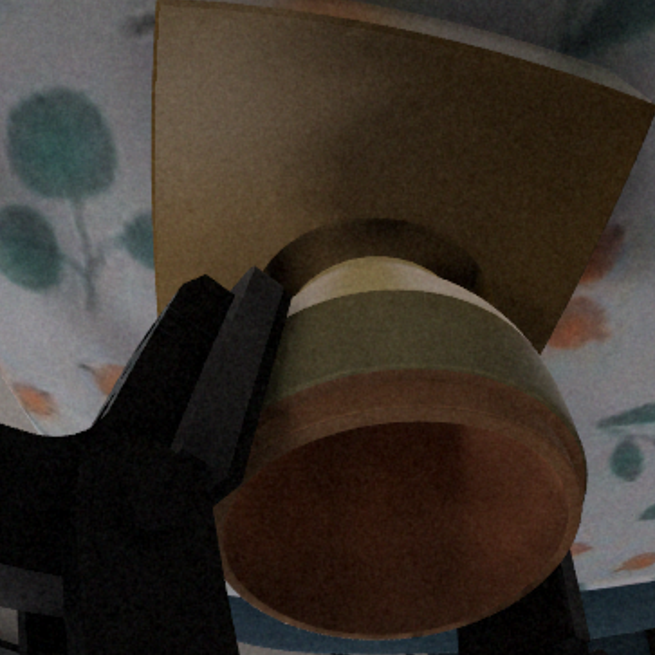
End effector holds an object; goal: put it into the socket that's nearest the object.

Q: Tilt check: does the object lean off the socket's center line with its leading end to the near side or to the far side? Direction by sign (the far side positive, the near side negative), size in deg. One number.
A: 11
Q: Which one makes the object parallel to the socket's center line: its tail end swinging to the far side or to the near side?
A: Far side
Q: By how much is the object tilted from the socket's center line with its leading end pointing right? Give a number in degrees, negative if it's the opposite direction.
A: -4
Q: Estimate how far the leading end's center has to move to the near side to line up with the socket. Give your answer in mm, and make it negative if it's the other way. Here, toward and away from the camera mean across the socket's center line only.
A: -1.3
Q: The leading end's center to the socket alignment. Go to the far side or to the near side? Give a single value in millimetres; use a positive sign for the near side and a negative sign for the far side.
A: -1.3
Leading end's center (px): (374, 342)
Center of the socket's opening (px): (372, 325)
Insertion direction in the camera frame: [0.03, -0.64, 0.76]
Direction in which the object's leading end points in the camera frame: [-0.03, -0.48, 0.88]
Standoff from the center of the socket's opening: 7.0 mm
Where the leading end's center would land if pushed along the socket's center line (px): (374, 321)
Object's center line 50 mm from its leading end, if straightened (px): (371, 557)
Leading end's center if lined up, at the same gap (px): (372, 346)
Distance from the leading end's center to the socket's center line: 1.4 mm
